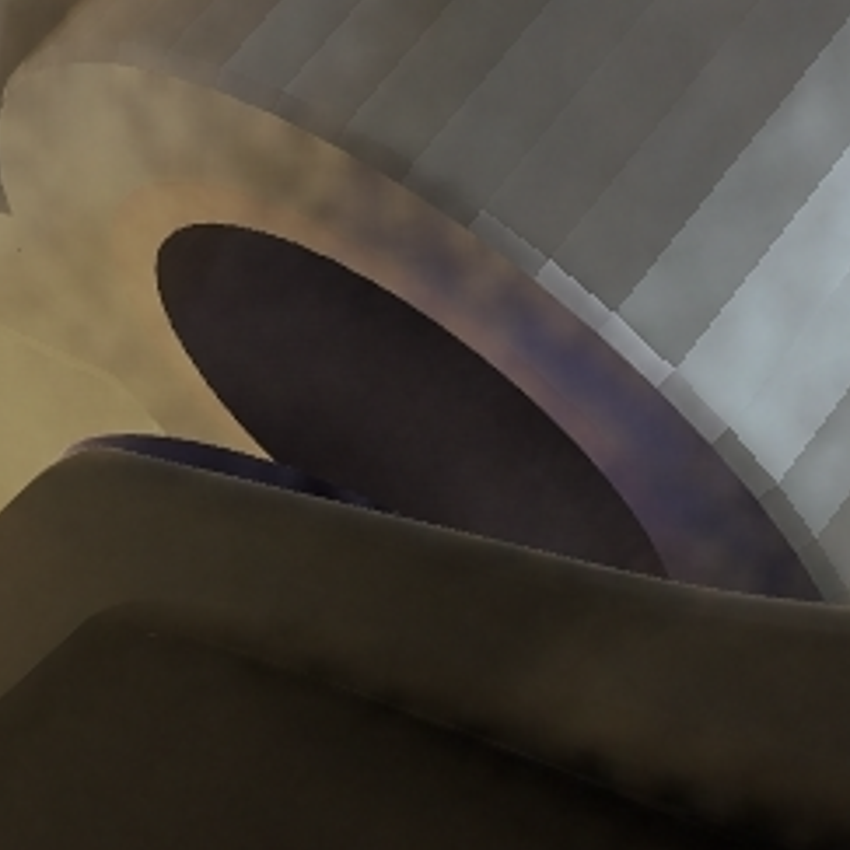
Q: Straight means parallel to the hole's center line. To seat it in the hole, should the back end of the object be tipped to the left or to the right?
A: left
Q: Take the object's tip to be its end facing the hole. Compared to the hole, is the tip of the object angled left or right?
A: Left.
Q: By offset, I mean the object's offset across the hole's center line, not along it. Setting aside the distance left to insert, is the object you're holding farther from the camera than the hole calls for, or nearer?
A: Farther
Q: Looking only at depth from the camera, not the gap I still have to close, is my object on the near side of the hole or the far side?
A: It's on the far side.
